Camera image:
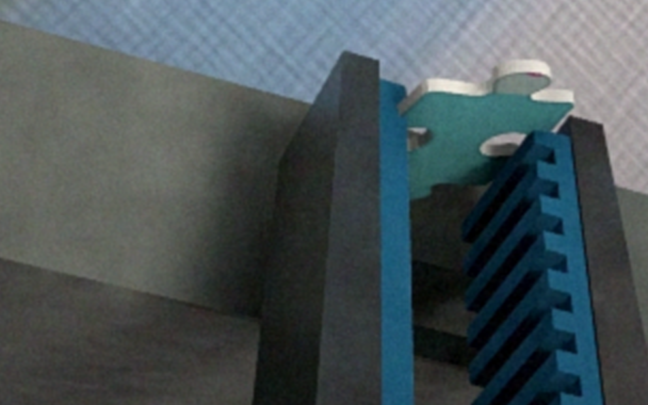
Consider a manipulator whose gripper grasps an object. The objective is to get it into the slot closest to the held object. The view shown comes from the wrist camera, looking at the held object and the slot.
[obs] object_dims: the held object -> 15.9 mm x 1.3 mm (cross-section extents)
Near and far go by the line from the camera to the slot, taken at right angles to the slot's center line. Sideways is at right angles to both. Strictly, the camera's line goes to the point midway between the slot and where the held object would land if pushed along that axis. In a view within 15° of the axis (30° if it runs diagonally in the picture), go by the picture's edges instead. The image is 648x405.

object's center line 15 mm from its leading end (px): [459, 133]
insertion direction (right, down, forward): [-0.35, 0.57, 0.74]
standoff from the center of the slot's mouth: 3.6 mm
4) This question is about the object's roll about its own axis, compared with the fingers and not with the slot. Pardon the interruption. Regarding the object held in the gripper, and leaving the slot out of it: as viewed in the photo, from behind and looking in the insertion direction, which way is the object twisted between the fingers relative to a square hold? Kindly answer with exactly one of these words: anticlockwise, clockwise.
anticlockwise
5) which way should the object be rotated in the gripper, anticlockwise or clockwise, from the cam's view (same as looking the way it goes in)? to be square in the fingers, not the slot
clockwise
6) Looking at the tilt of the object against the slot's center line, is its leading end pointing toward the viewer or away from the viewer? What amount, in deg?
2.3 degrees away
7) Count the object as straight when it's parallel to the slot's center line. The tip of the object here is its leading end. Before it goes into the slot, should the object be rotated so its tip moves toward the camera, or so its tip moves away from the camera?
It should be rotated so its tip moves toward the camera.
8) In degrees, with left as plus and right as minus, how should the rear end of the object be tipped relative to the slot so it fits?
+3.1°
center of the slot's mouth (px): [504, 313]
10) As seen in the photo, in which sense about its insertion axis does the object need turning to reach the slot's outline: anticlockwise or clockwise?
clockwise
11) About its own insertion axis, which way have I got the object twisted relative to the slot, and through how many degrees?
Counterclockwise, through 11.8 degrees.
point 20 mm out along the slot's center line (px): [597, 229]
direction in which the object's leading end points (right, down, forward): [-0.36, 0.51, 0.78]
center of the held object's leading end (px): [396, 194]
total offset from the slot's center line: 16.0 mm
